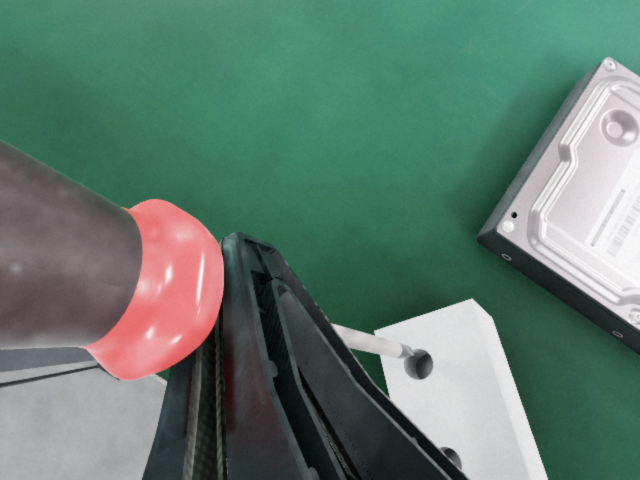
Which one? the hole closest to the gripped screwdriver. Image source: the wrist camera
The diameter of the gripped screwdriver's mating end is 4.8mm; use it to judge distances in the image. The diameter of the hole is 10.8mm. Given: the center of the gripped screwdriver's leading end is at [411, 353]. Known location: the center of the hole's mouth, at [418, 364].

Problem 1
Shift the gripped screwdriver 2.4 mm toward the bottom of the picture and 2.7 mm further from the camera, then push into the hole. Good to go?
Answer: Not yet. Swing the gripped screwdriver's back end 3 degrees toward the top of the picture, pivoting on its leading end. Then make that move, and guide it straight in.
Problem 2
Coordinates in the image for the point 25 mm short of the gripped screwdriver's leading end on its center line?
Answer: [379, 345]
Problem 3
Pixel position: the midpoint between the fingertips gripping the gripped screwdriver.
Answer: [230, 260]
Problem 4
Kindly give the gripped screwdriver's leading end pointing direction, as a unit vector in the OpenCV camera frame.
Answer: [0.51, 0.28, 0.81]
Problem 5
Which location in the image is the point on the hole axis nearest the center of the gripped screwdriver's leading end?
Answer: [401, 358]
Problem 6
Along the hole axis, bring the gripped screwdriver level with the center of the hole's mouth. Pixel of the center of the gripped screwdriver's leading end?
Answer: [427, 360]
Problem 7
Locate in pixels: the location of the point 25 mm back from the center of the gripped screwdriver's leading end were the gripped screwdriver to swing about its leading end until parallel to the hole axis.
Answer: [383, 342]
